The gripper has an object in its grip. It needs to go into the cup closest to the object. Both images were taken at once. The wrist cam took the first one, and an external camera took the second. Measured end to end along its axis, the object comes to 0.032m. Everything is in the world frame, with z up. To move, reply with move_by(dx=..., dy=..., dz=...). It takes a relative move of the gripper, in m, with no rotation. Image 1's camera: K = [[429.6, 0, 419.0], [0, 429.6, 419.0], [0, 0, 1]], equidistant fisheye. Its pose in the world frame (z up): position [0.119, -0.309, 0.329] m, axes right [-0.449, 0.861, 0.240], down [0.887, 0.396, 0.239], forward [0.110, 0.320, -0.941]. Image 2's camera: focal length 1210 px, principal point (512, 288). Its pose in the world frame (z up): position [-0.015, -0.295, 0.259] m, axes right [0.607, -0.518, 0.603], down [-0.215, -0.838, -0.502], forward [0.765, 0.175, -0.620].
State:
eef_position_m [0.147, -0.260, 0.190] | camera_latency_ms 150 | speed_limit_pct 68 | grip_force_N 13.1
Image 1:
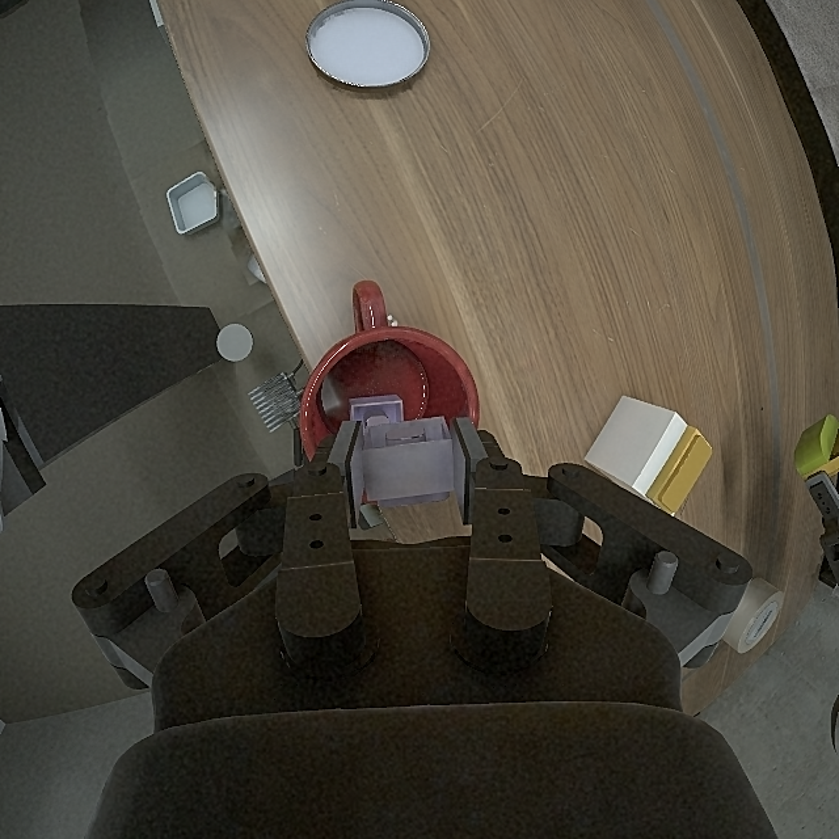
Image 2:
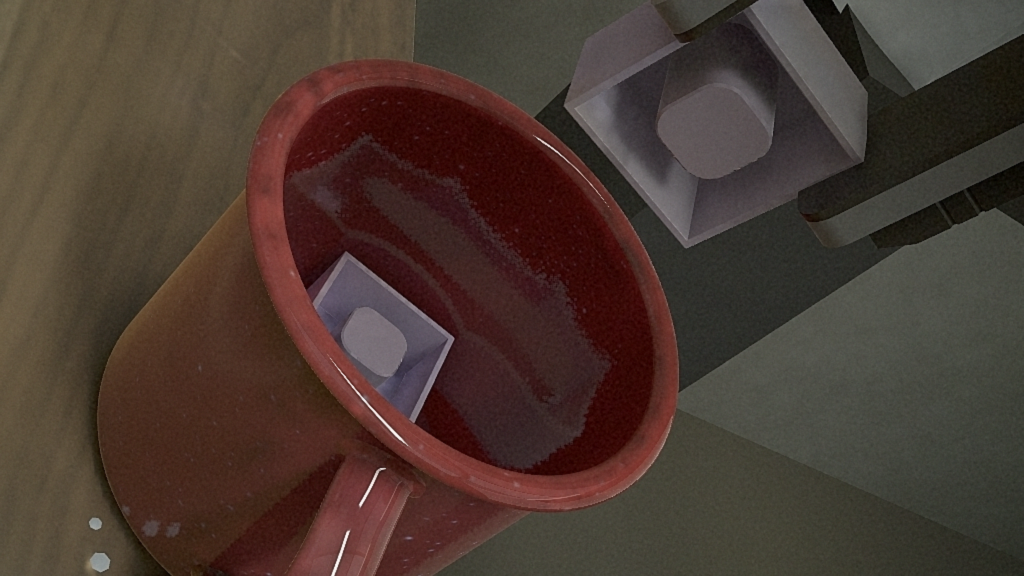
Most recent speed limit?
68%
